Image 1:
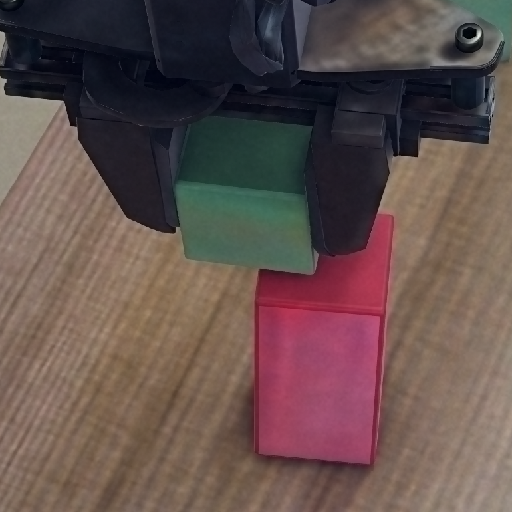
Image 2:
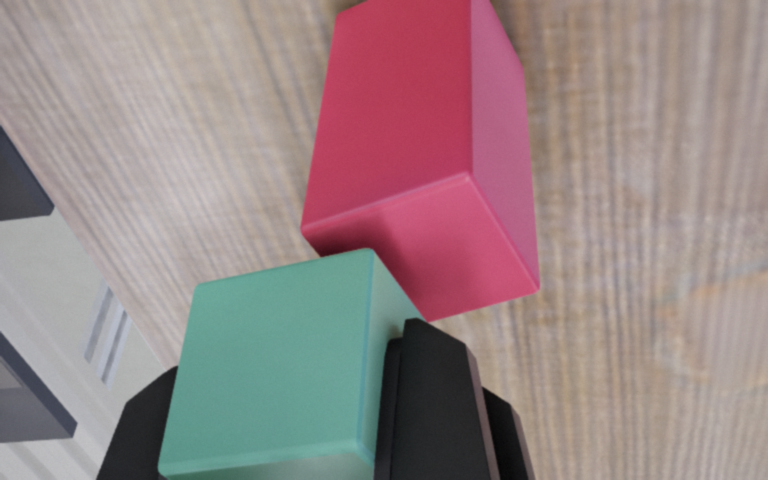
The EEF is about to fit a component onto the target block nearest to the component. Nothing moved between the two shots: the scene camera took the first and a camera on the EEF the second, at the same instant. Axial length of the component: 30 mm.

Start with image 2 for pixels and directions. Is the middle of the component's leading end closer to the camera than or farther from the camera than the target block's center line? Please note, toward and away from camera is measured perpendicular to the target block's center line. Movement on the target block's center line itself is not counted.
Farther
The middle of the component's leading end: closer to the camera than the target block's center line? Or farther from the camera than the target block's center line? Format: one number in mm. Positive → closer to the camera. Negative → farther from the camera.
-4.5
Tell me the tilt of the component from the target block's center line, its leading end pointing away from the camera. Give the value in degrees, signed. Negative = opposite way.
-7.1
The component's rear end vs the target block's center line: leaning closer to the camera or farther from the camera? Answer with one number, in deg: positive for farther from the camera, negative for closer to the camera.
7.1
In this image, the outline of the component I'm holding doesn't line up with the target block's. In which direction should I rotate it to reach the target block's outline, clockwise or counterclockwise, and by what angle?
Counterclockwise, 4.8°.
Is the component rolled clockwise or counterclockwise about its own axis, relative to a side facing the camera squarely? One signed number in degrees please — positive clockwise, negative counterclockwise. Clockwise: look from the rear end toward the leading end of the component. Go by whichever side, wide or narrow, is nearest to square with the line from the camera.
-29.7
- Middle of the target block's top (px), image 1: (325, 255)
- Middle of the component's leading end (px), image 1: (261, 214)
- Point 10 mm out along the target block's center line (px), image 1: (326, 226)
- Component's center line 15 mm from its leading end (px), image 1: (257, 176)
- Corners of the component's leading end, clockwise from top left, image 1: (209, 153), (337, 168), (314, 277), (183, 261)
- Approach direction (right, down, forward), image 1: [0.03, 0.63, 0.77]
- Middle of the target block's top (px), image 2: (422, 264)
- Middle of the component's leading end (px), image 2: (324, 313)
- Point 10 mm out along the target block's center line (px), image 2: (420, 314)
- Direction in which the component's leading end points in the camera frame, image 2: [0.05, -0.81, 0.59]
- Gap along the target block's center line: 7.8 mm
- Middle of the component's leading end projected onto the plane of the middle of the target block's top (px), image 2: (329, 275)
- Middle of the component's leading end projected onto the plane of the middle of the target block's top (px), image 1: (261, 236)
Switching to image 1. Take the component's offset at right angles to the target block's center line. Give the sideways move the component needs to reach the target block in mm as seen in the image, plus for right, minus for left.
+14.5 mm
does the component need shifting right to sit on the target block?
yes
